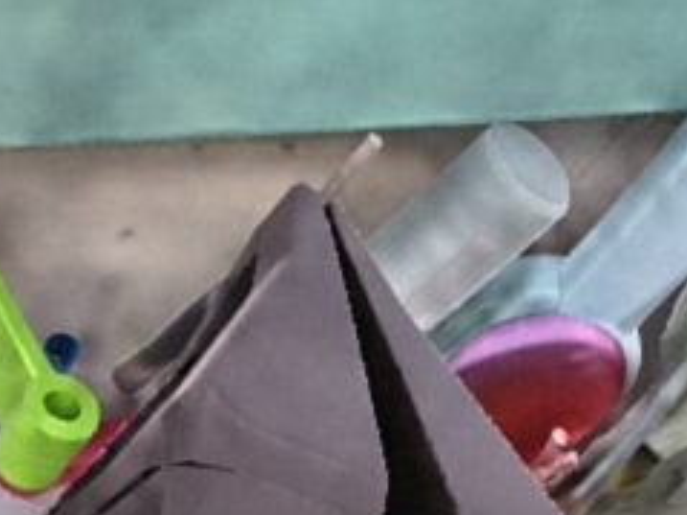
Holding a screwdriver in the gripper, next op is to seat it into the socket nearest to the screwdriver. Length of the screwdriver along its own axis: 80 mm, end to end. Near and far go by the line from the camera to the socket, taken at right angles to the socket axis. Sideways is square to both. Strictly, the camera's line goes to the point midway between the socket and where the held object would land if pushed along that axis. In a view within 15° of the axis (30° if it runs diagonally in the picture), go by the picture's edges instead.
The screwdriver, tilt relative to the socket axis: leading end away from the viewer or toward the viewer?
away
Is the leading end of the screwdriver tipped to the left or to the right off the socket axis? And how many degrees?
left, 11 deg
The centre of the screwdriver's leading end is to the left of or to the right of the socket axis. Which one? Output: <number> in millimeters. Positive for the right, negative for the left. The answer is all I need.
8.1
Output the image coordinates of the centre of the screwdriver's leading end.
(127, 379)
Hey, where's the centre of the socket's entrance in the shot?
(62, 405)
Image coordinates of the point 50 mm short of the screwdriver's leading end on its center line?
(285, 263)
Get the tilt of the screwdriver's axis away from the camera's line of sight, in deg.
41 deg
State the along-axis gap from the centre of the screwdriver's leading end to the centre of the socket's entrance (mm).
21.2 mm
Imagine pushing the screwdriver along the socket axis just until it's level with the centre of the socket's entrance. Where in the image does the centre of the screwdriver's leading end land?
(88, 431)
